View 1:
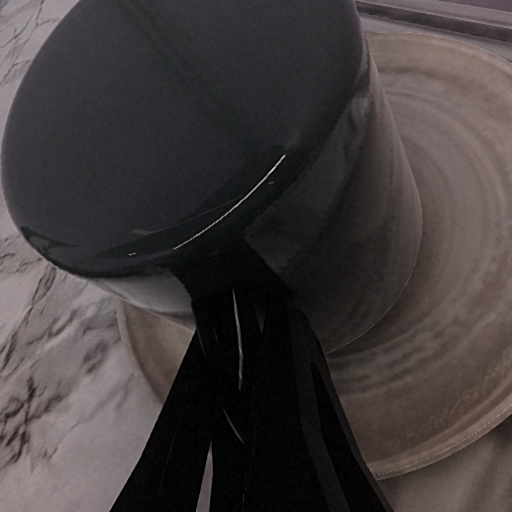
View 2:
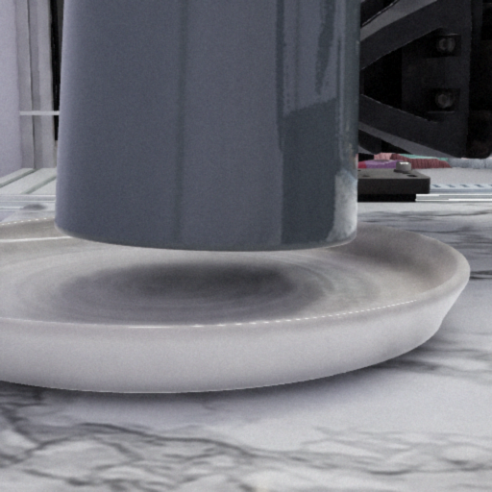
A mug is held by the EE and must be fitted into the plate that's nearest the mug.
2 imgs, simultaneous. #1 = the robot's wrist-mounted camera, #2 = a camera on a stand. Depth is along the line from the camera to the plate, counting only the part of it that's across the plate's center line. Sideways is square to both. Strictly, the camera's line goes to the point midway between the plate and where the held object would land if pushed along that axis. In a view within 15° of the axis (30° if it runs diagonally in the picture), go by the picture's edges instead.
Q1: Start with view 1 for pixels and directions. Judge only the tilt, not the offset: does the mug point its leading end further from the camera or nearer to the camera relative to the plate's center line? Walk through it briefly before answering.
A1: Leading end at (287,232)
50 mm back along its center line: (226,165)
If it were straight, that would be at (223,156)
The difference has a component of 7.9 px nearer to the camera
At about 2.48 px/mm, that's 7.9 / 2.48 = 3.2 mm
Its rear end leans asin(3.2 / 50) = 4° that way, so its leading end points further from the camera
Final answer: Further
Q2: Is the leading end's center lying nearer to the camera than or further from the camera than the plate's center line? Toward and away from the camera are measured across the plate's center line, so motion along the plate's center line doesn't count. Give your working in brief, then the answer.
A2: View 1: leading end at (287,232), plate at (308,218)
View 2: leading end at (206,232), plate at (175,249)
Let g be the gap along the axis, d the offset away from view 1's camera, and s the offset to the right in view 1
s ≈ -9.7 mm
In view 1 it looks 0.3 mm out along the axis: 0.57 g + 0.82 d + 0.04 s = 0.3
In view 2 it looks 5.5 mm out along the axis: 0.98 g - 0.17 d + 0.07 s = 5.5
Solving: g = 5.8 mm, d = -3.2 mm
Final answer: Nearer
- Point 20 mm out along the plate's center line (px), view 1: (290,191)
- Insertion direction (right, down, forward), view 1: [0.42, 0.40, 0.82]
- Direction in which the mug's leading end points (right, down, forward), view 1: [0.40, 0.34, 0.85]
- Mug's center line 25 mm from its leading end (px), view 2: (208,154)
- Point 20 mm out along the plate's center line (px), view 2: (174,188)
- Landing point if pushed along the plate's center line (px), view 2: (206,249)
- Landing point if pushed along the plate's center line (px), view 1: (292,239)
